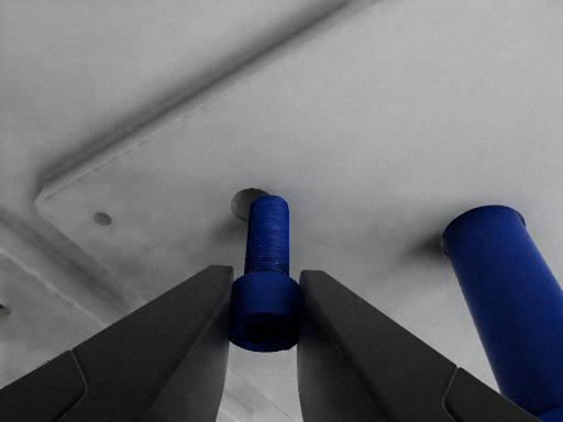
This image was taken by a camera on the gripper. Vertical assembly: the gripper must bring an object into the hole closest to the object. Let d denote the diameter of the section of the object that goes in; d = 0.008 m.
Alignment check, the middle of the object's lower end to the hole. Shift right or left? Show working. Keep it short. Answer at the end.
Leading end at [269, 209], hole at [252, 206]
Gap along the axis ≈ 0.8 mm
Pushed straight in, it lands at [269, 206]
Its miss has a component of 16.6 px right
Scale that way ≈ 4.93 px/mm
Offset = 16.6 / 4.93 = 3.4 mm
Answer: Left

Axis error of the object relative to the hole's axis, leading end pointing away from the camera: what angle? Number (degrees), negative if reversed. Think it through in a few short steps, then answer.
If it were straight, the object would be seen about 40° from end-on
It's seen about 45° from end-on
Its rear end leans 45 - 40 = 5° away from the camera, so its leading end points towards the camera
Answer: -5

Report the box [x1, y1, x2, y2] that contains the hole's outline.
[231, 189, 274, 222]

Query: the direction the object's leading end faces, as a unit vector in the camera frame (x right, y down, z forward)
[0.01, -0.71, 0.71]
